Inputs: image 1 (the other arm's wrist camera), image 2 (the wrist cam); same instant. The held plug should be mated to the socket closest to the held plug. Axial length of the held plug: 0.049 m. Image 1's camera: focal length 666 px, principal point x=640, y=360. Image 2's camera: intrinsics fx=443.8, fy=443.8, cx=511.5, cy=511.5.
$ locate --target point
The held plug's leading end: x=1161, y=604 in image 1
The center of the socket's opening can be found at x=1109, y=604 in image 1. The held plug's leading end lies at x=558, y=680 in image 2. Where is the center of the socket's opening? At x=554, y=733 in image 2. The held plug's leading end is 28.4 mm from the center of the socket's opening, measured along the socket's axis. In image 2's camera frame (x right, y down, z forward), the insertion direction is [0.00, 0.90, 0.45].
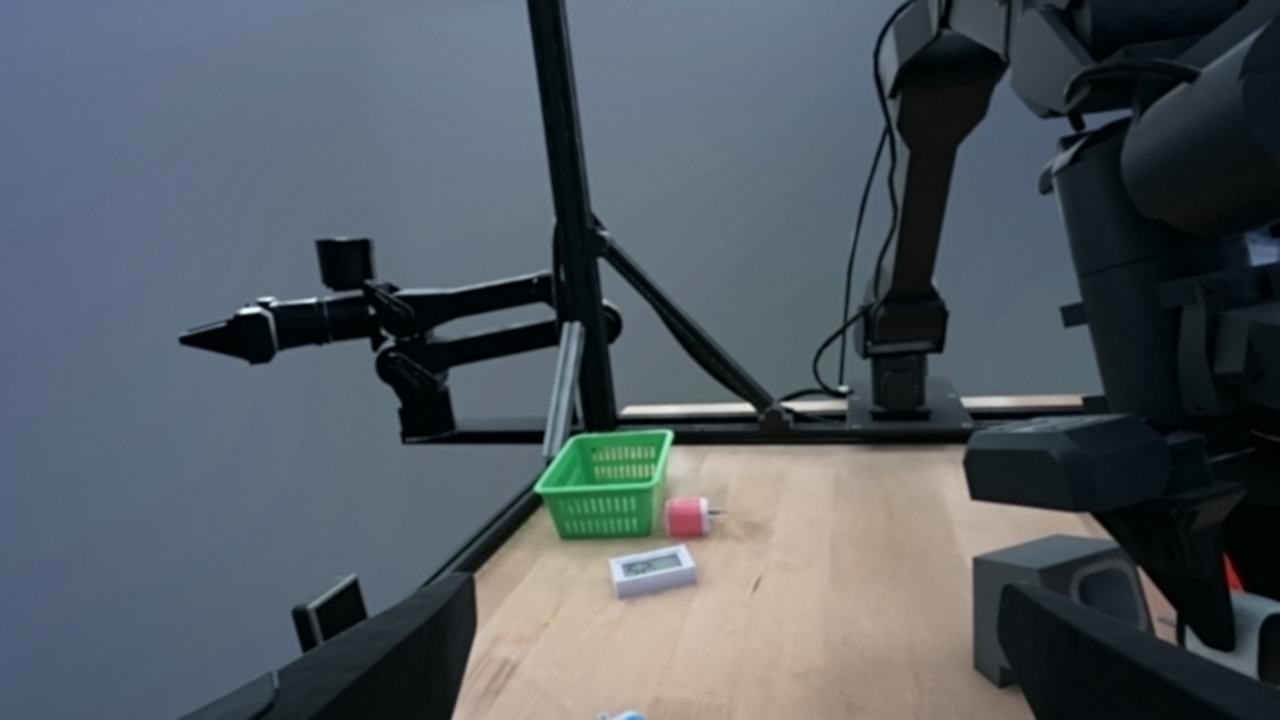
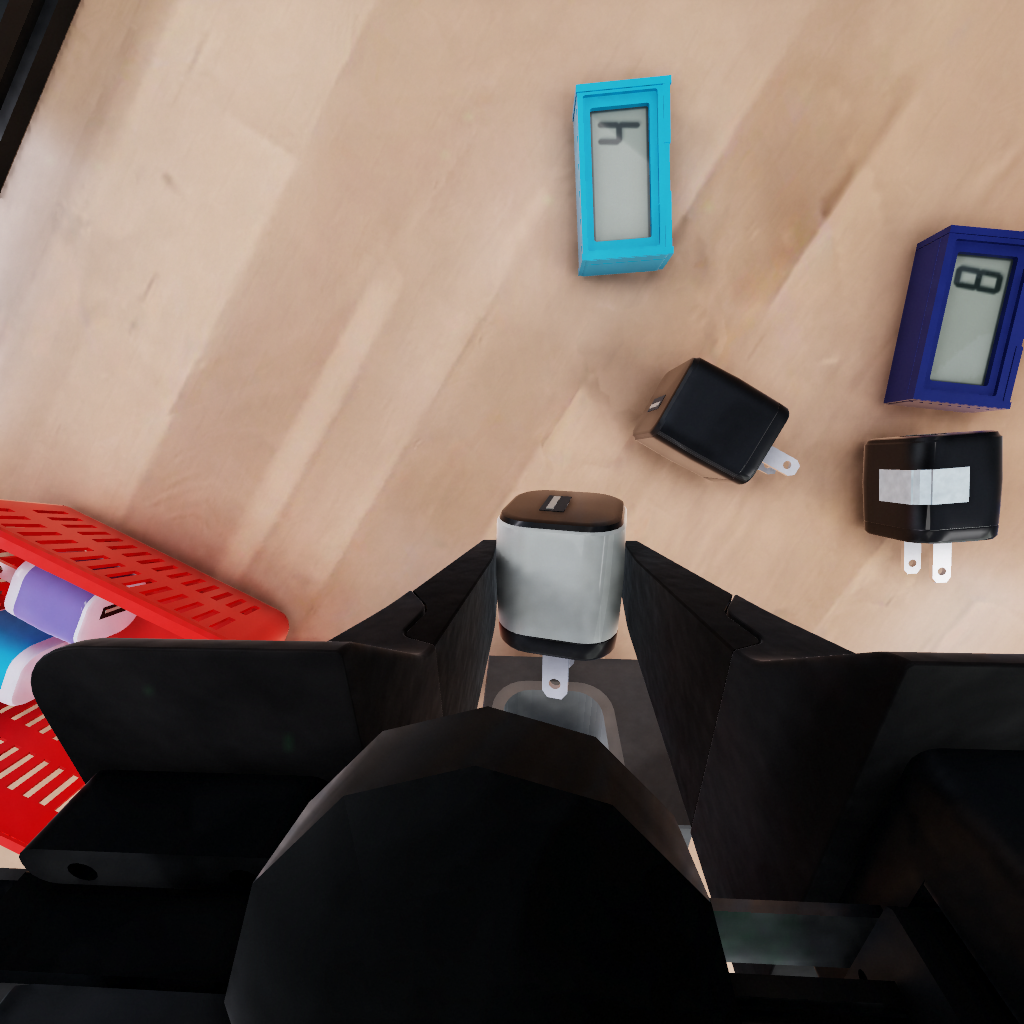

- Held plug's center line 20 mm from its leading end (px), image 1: x=1208, y=621
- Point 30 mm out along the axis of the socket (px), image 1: x=1168, y=617
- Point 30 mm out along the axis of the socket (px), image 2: x=558, y=660
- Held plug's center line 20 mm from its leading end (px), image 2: x=560, y=614
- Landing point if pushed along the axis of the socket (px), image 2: x=554, y=750
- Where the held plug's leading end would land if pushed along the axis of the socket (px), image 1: x=1105, y=593
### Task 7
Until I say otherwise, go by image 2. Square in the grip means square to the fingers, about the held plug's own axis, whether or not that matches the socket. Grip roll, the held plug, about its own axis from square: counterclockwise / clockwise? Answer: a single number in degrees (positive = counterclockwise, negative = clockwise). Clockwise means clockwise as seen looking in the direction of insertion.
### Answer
-13
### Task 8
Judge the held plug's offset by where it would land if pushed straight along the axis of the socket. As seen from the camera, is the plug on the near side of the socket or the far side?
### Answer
near
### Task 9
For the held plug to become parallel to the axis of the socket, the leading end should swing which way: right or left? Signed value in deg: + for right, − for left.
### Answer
-1
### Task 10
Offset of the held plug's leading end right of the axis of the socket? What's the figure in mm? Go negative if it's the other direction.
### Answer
0.5
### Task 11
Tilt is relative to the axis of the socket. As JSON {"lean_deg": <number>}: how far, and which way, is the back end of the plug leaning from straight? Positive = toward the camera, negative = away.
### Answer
{"lean_deg": -10}
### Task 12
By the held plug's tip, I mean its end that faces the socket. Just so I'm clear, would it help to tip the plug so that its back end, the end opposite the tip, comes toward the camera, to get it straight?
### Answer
Yes
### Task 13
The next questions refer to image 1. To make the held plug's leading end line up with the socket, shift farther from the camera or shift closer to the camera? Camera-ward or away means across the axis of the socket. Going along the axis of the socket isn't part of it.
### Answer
Farther
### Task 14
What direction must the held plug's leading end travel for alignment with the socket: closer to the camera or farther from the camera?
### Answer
Farther
